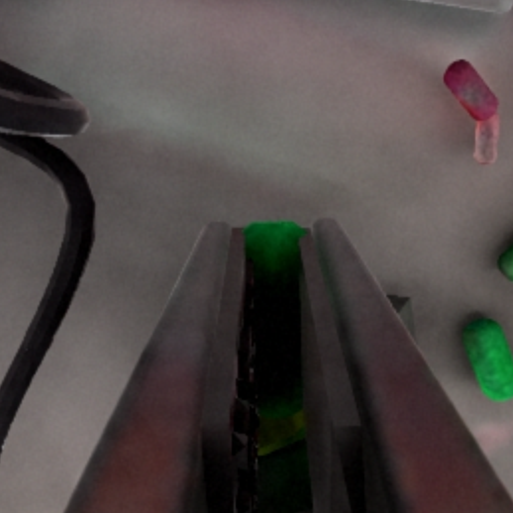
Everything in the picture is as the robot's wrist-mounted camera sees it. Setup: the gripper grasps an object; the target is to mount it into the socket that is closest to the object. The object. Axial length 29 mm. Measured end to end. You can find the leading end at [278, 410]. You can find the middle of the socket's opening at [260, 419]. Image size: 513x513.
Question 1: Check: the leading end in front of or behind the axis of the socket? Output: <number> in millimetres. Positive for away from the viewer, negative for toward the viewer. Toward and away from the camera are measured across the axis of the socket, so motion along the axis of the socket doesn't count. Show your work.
Leading end at [278, 410], socket at [260, 419]
Gap along the axis ≈ 2.7 mm
Pushed straight in, it lands at [281, 425]
Its miss has a component of 11.7 px toward the viewer
Scale that way ≈ 3.2 px/mm
Offset = 11.7 / 3.2 = 3.7 mm
So: -3.7

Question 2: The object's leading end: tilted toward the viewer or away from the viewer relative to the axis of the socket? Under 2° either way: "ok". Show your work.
If it were straight, the object would be seen about 61° from end-on
It's seen about 69° from end-on
Its tail end leans 69 - 61 = 8° away from the viewer, so its leading end points toward the viewer
So: toward

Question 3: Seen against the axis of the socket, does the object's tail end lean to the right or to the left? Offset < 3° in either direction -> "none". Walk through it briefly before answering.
Leading end at [278, 410]
20 mm back along its center line: [274, 281]
If it were straight, that would be at [248, 289]
The difference has a component of 27.5 px to the right
At about 6.96 px/mm, that's 27.5 / 6.96 = 4.0 mm
Its tail end leans asin(4.0 / 20) = 12° that way, so its leading end points to the left
So: right

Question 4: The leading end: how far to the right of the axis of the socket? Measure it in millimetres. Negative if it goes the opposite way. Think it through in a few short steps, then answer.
Leading end at [278, 410], socket at [260, 419]
Gap along the axis ≈ 2.7 mm
Pushed straight in, it lands at [281, 425]
Its miss has a component of 19.2 px to the right
Scale that way ≈ 6.36 px/mm
Offset = 19.2 / 6.36 = 3.0 mm
So: 3.0
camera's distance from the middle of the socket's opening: 9.5 cm
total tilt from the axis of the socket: 13°
